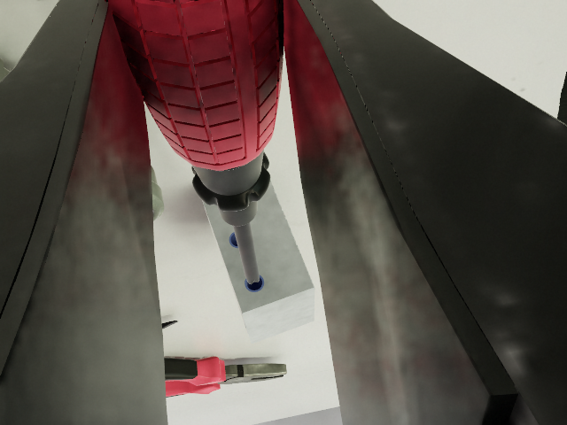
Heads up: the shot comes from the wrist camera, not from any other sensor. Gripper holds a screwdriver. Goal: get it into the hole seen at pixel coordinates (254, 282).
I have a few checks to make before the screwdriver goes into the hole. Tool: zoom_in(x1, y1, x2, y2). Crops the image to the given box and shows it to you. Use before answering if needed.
zoom_in(190, 220, 340, 370)
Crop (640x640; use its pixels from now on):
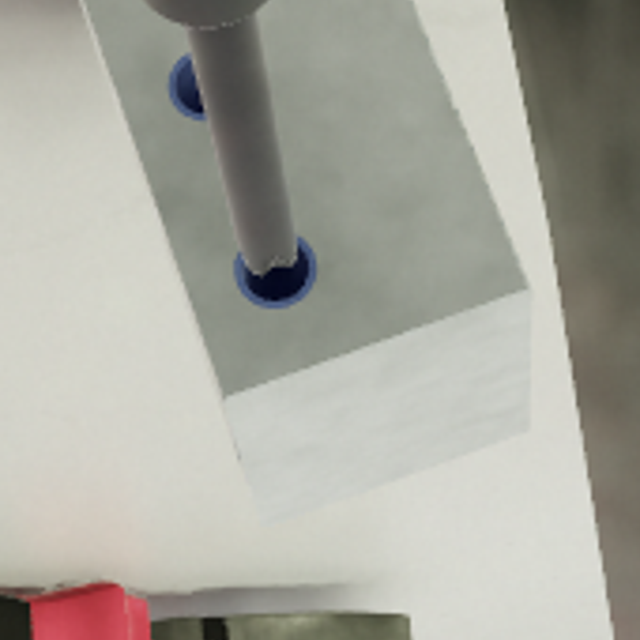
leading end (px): (271, 260)
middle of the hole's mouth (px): (275, 269)
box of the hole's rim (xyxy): [242, 237, 309, 300]
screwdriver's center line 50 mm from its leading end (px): (227, 50)
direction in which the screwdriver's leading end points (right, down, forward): [0.01, 0.35, 0.94]
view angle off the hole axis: 20.7°
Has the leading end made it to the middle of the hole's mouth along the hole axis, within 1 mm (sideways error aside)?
no
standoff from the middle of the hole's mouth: 27.7 mm
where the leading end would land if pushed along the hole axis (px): (295, 372)
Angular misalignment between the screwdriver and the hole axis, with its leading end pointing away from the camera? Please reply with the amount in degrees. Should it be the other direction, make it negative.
5.9
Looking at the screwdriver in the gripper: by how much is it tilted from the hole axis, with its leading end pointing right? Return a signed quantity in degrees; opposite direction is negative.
-0.2
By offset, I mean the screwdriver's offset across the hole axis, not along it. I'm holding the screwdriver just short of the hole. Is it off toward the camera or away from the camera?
It's off toward the camera.
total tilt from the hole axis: 5.9°
